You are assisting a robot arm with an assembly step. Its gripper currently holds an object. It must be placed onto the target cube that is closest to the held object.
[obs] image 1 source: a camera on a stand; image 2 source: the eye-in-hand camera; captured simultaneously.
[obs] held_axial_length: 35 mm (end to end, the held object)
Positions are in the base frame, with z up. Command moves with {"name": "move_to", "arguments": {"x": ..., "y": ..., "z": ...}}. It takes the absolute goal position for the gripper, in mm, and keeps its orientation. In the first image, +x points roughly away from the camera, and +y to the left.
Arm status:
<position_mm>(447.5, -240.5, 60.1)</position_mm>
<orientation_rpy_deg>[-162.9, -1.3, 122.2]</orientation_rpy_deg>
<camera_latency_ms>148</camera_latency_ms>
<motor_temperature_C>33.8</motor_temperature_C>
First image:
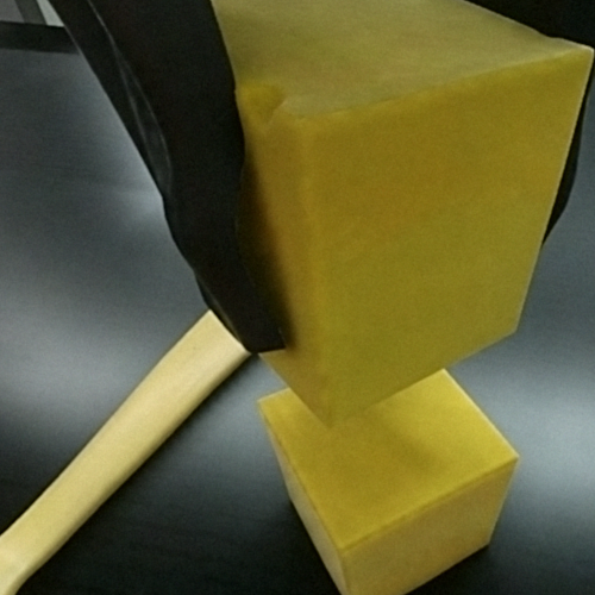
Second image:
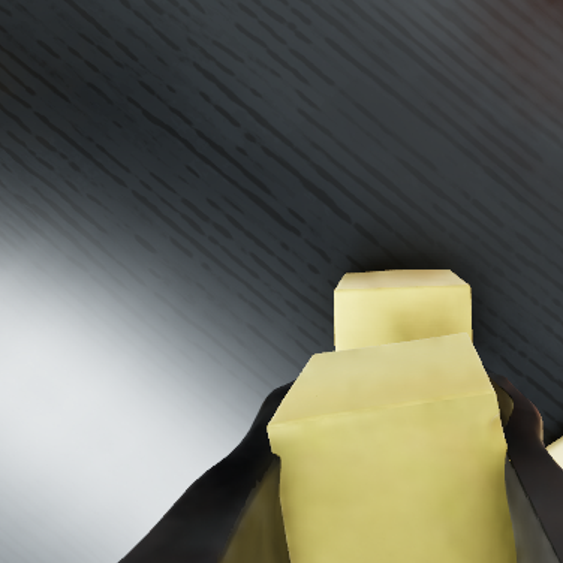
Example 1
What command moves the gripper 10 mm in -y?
{"name": "move_to", "arguments": {"x": 447.5, "y": -250.5, "z": 60.1}}
